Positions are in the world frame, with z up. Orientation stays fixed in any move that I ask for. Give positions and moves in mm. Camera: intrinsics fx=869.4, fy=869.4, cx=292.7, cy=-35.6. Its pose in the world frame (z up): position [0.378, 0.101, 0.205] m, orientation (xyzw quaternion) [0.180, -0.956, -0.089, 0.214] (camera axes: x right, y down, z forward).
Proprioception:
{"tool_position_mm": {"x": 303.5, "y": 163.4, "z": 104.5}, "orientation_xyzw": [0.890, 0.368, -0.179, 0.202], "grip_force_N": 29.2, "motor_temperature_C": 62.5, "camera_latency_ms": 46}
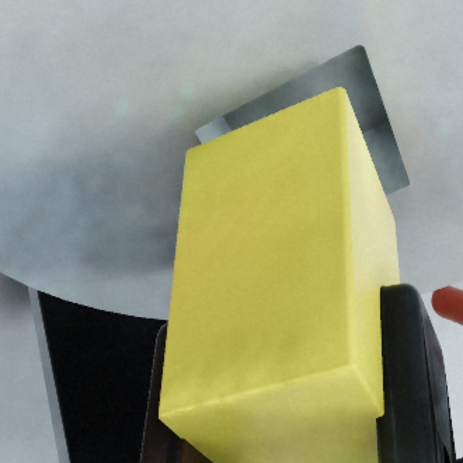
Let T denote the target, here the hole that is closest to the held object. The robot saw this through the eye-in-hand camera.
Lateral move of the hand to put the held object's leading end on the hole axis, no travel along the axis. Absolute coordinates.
{"x": 301.3, "y": 162.0, "z": 105.4}
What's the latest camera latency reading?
46 ms
